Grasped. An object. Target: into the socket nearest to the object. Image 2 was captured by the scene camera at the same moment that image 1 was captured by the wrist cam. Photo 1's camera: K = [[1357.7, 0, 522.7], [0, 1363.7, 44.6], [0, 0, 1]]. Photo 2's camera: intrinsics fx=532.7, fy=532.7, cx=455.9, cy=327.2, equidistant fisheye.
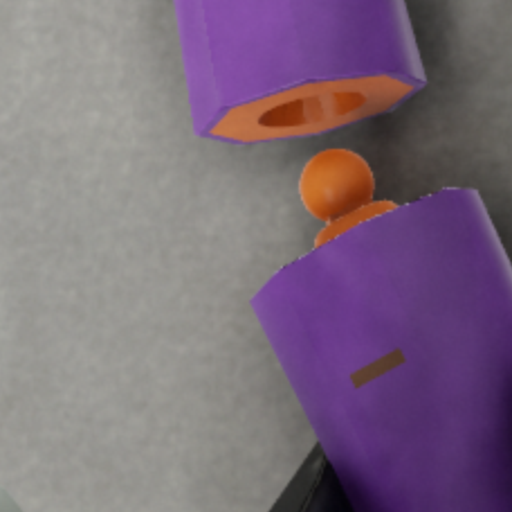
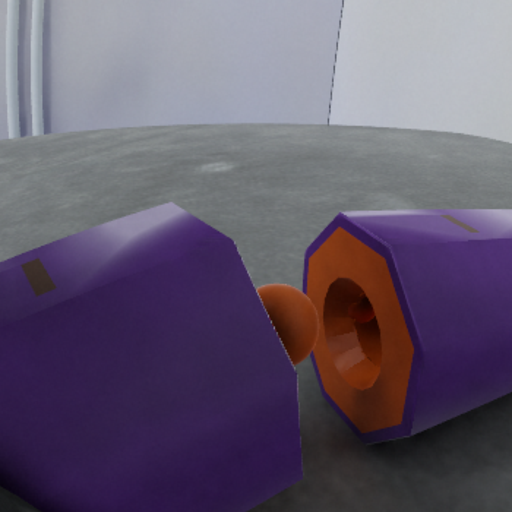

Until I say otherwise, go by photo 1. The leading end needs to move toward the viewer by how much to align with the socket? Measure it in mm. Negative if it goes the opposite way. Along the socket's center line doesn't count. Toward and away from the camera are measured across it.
-7.3
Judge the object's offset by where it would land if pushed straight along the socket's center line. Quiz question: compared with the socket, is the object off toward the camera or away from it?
Toward it
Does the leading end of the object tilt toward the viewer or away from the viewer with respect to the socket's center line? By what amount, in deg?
away, 2°
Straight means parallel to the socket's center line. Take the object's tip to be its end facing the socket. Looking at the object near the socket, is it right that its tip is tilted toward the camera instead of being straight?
No
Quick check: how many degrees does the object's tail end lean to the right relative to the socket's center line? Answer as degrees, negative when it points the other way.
13
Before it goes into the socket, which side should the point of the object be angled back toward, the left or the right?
It should be angled back toward the right.
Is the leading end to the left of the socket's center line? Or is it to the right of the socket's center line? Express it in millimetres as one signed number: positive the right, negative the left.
-0.2
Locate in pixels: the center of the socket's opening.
(312, 109)
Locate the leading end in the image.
(321, 153)
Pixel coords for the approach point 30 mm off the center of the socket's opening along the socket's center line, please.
(354, 298)
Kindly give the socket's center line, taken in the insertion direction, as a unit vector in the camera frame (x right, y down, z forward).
[-0.25, -0.94, 0.24]
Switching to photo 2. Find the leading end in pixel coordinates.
(309, 312)
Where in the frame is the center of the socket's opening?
(350, 333)
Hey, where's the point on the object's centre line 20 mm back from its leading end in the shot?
(177, 369)
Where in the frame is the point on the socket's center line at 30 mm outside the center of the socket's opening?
(155, 380)
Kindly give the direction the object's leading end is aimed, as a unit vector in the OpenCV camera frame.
[0.61, -0.34, 0.72]
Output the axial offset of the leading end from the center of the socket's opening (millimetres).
8.6 mm
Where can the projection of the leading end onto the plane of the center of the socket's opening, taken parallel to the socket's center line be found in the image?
(363, 301)
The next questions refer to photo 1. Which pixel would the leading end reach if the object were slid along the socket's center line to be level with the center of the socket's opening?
(309, 98)
